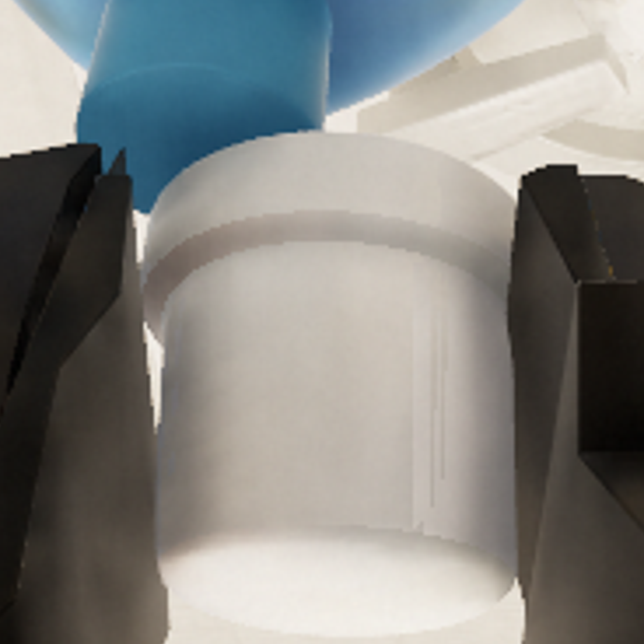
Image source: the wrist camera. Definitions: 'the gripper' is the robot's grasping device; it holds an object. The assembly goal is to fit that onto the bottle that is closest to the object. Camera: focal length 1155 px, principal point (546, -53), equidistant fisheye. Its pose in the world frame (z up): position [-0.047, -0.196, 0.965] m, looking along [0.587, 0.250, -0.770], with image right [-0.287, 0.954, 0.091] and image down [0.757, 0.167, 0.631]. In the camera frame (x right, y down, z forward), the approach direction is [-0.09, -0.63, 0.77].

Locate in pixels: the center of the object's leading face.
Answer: (340, 250)
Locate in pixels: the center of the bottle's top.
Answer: (196, 157)
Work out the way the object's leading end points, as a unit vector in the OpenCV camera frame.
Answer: [-0.08, -0.65, 0.75]
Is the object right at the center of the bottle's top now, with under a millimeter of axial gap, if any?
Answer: Yes
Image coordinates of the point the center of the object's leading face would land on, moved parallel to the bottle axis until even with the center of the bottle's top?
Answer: (341, 244)
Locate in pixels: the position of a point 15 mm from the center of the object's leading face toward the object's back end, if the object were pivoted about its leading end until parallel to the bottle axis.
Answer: (336, 455)
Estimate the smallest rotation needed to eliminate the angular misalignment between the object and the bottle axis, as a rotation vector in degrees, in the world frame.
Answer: [0, -2, 0]
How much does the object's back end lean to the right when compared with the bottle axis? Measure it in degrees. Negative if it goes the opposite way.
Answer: 0.0
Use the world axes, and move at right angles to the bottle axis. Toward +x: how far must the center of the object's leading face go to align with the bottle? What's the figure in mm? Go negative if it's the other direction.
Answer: -6.8
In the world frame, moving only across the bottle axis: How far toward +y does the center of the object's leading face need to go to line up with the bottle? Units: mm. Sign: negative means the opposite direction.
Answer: -10.1
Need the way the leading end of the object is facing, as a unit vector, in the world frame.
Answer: [-0.03, 0.00, -1.00]
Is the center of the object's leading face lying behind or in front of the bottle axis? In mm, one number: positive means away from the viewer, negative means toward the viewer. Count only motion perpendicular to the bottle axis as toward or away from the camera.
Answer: 7.4
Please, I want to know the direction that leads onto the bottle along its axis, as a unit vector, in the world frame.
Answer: [0.00, 0.00, -1.00]
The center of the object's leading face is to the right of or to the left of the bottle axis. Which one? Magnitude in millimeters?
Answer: 9.6 mm right
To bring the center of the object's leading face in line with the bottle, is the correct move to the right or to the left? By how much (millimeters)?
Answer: 9.6 mm left
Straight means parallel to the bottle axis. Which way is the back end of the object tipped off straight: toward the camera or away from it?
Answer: The back end is tipped away from the camera.
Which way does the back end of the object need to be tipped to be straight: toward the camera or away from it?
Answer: The back end needs to be tipped toward the camera.
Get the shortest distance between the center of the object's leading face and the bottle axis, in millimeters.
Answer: 12.2
